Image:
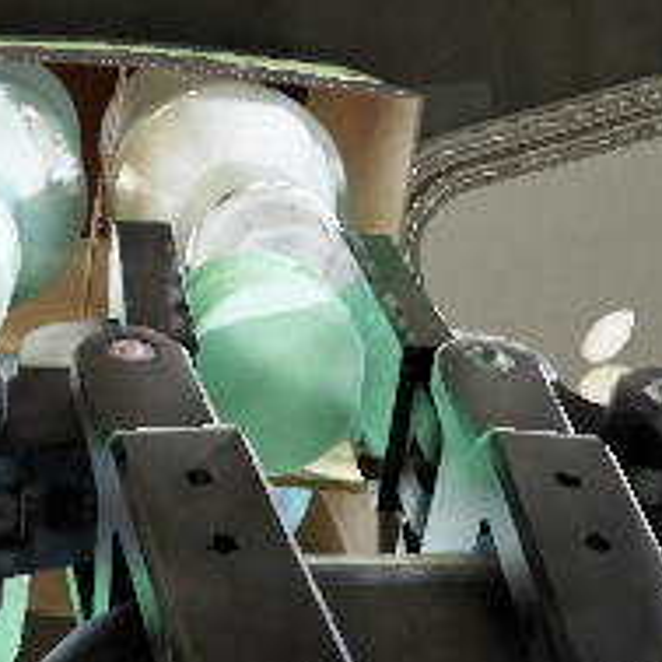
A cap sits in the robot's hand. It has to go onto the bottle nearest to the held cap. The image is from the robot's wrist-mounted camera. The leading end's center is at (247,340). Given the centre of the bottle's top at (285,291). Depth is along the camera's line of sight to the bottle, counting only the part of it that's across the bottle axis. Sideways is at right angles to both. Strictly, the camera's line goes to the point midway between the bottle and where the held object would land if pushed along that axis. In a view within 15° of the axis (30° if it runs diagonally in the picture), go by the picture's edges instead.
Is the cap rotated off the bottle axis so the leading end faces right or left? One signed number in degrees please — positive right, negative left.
-1.8

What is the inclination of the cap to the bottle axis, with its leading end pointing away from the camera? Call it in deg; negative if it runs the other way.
0.7

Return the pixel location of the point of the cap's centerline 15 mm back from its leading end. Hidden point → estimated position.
(266,372)

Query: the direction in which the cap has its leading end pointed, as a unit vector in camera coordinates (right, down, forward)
[0.00, -0.28, 0.96]

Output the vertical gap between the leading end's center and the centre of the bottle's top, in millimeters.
16.2 mm

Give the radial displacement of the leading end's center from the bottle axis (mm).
8.2 mm
